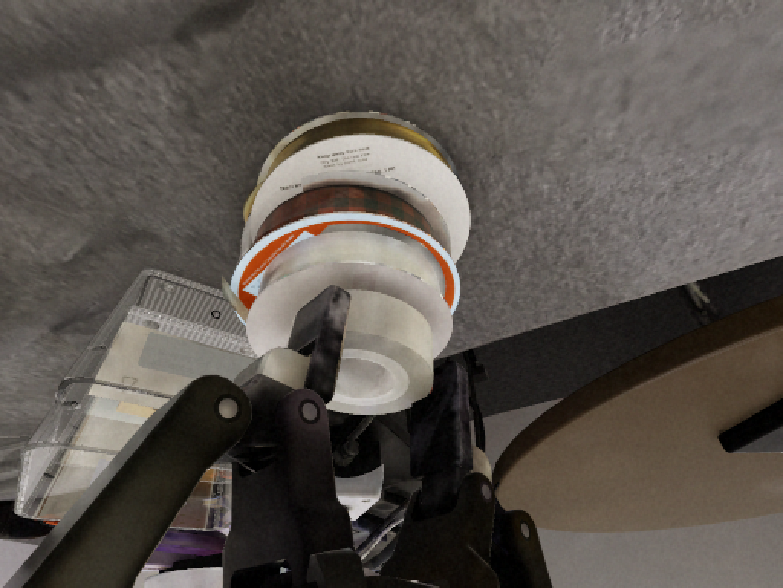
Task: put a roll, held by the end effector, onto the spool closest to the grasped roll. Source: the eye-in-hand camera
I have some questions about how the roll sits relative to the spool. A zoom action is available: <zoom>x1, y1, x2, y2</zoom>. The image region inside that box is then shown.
<zoom>160, 80, 640, 560</zoom>
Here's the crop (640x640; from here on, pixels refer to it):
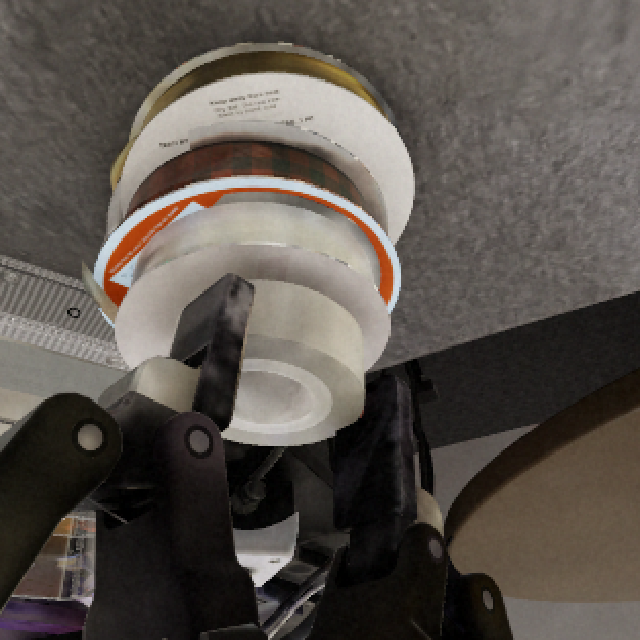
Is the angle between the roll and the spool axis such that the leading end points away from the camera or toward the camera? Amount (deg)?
1° away
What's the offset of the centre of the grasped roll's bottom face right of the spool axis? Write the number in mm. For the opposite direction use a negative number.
4
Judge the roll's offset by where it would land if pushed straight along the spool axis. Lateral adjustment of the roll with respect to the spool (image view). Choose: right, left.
Left
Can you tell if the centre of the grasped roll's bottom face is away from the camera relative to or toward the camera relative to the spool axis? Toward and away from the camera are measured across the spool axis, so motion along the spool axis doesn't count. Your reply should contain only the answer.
Toward
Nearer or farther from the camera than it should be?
nearer
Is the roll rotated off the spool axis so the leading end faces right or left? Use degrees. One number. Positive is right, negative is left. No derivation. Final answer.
8
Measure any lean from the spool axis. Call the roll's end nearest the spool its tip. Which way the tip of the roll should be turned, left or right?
It should be turned to the left.
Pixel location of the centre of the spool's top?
(255, 341)
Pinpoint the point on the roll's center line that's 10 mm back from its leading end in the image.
(267, 372)
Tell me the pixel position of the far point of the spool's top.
(258, 408)
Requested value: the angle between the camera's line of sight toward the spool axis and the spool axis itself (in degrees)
54
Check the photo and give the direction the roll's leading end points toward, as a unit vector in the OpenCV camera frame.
[0.06, -0.73, 0.68]
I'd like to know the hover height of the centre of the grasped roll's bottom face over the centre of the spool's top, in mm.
7
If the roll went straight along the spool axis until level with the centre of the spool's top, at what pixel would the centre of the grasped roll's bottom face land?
(270, 324)
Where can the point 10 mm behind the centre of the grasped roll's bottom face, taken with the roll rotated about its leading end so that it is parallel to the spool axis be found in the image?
(271, 373)
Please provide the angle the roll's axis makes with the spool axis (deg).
8
